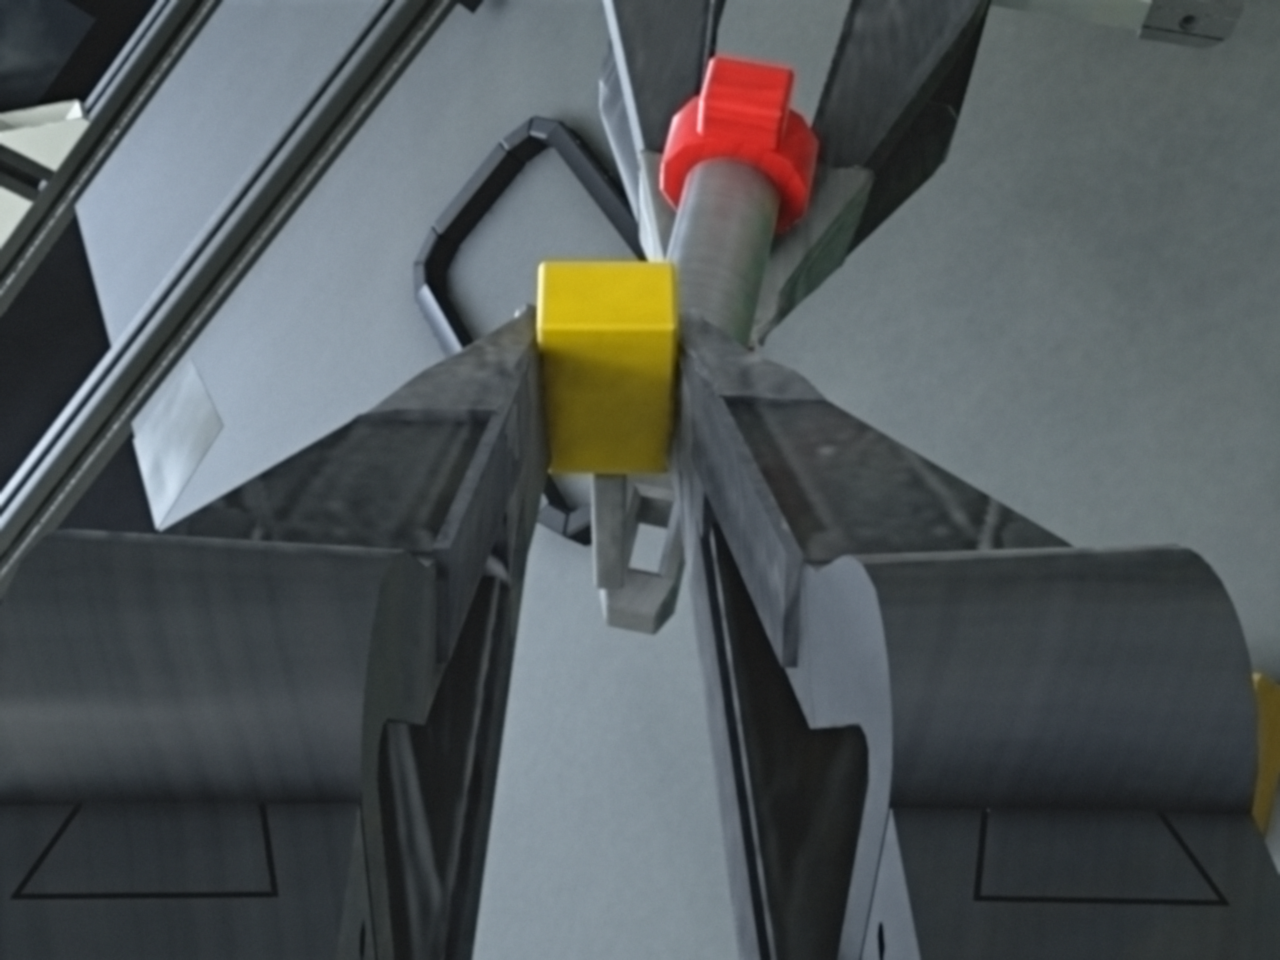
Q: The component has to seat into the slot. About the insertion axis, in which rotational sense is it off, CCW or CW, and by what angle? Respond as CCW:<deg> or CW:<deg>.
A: CCW:13
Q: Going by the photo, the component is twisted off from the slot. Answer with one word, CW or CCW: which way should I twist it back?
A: CW
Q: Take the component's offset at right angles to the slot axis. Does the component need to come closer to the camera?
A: No.
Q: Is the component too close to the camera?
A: Yes.
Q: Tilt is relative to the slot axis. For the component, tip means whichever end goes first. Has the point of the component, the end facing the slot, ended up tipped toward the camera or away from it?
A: Toward the camera
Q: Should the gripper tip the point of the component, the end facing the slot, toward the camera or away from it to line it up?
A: Away from it
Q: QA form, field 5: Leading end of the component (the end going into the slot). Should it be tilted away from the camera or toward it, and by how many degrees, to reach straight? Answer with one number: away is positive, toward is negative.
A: 5°
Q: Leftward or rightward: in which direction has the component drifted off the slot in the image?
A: Leftward
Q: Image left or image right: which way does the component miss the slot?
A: Image left
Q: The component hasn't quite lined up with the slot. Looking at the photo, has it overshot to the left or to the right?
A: It has overshot to the left.
